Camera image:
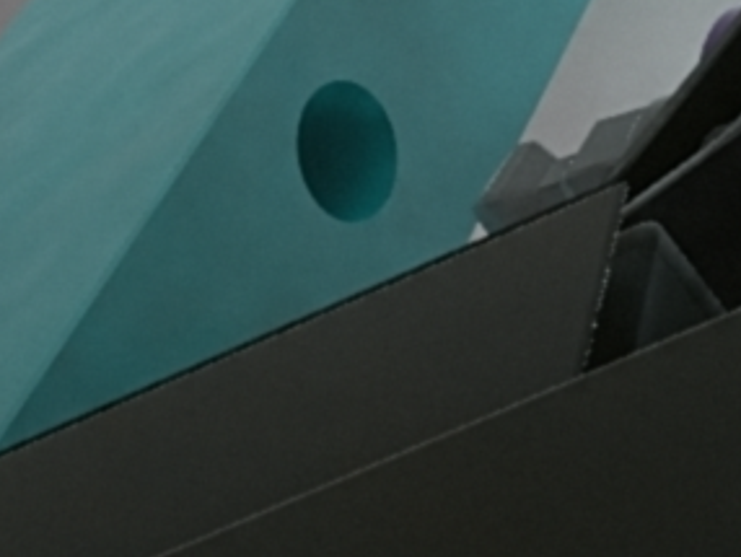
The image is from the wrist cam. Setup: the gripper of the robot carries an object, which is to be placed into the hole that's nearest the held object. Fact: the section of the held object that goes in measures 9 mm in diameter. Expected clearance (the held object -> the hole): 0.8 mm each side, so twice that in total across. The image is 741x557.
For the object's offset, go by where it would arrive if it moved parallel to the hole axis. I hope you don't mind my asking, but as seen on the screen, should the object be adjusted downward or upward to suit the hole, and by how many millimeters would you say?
Upward, 7.3 mm
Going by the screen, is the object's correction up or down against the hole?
The correction is up on the screen.
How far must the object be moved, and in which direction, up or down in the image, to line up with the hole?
7.3 mm up
